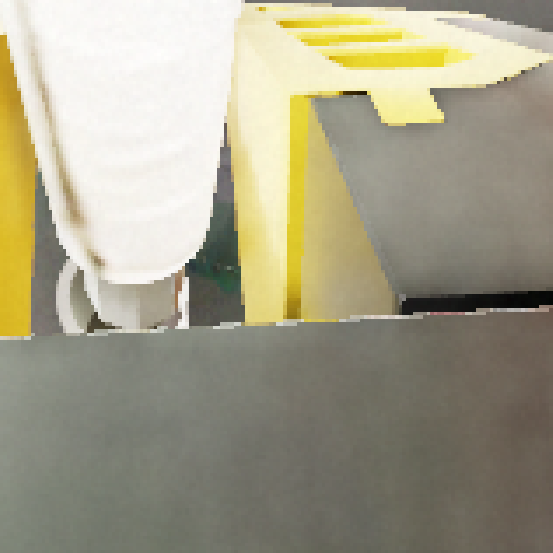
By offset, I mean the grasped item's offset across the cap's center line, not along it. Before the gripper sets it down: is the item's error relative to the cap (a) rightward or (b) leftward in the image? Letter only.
a

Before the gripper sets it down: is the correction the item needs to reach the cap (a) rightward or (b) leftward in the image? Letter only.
b

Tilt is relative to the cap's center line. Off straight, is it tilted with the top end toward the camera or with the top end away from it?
Top away

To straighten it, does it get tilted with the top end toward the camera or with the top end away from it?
Top toward

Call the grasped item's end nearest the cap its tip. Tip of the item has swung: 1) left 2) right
1

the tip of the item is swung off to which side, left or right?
left
